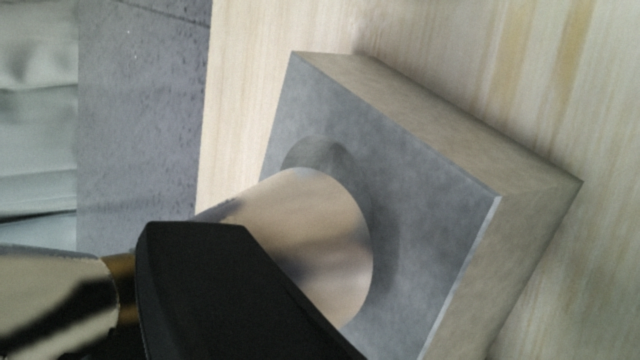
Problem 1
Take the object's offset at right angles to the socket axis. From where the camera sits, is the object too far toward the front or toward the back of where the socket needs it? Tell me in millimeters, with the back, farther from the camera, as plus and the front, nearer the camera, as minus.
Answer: -10.7 mm

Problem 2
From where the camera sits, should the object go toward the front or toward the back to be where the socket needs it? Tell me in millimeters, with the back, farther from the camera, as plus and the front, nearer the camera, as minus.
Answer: +10.7 mm

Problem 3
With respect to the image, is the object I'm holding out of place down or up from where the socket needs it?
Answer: down

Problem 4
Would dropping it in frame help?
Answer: No

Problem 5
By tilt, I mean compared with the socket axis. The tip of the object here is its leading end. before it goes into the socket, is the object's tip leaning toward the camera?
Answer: no

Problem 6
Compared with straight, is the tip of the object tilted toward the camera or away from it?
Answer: The tip is tilted 14.2° away from the camera.

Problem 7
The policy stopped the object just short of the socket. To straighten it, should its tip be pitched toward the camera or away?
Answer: Its tip should be pitched toward the camera.
